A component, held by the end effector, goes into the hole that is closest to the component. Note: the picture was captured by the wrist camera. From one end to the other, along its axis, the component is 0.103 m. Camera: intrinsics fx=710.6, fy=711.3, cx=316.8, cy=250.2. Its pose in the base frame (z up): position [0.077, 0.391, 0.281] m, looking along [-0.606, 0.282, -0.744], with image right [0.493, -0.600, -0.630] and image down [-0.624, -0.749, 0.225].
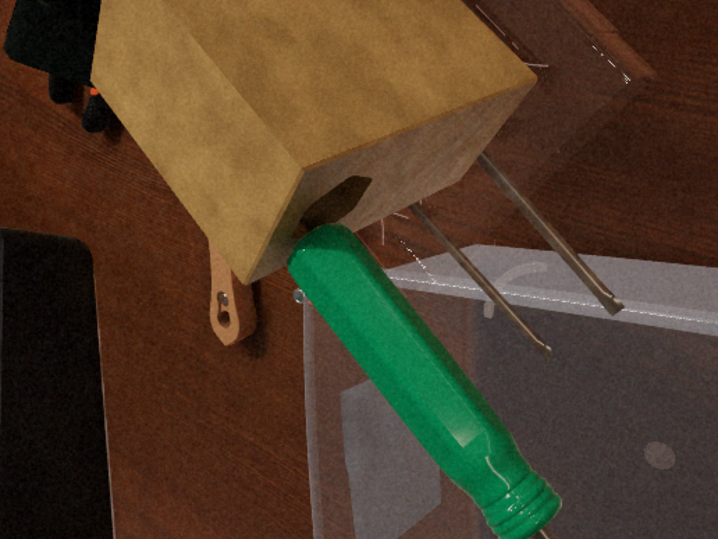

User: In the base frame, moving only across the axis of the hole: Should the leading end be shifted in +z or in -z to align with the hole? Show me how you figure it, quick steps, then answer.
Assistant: Move right ≈ 5.7 mm, along [0.79, 0.00, -0.61]
Move away from the camera ≈ -0.1 mm, along [-0.61, 0.00, -0.79]
z: 5.7 × -0.61 + -0.1 × -0.79 = -3.4 mm
So: -z
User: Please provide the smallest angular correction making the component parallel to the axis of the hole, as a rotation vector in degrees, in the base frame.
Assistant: [0, 0, 0]
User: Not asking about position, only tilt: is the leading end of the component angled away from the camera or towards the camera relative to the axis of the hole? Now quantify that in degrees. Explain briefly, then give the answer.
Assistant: Leading end at [309, 238]
50 mm back along its center line: [523, 510]
If it were straight, that would be at [526, 508]
The difference has a component of 0.1 px away from the camera
At about 1.22 px/mm, that's 0.1 / 1.22 = 0.1 mm
Its back end leans asin(0.1 / 50) = 0° that way
So: 0°
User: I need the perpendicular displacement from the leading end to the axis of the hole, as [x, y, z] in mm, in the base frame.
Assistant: [4.6, 0.0, -3.4]
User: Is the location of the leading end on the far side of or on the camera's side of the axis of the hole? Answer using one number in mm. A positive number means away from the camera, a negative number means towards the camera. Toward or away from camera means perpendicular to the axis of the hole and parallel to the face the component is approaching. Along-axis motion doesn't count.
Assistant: 0.1
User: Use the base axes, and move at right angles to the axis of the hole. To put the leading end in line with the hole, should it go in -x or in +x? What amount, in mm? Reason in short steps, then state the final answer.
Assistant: Move right ≈ 5.7 mm, along [0.79, 0.00, -0.61]
Move away from the camera ≈ -0.1 mm, along [-0.61, 0.00, -0.79]
x: 5.7 × 0.79 + -0.1 × -0.61 = 4.6 mm
So: +x, 4.6 mm
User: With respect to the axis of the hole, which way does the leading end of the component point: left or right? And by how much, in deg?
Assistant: Right, 1°
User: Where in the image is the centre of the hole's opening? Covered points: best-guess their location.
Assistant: [332, 208]
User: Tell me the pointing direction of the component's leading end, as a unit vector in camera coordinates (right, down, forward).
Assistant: [-0.59, -0.75, 0.28]
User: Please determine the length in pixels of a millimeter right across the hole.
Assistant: 6.4
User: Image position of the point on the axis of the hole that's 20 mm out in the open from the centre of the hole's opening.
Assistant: [413, 306]
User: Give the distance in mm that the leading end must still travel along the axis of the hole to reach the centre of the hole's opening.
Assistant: 1.4 mm
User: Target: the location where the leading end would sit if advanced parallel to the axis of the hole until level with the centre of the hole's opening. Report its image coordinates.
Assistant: [304, 231]
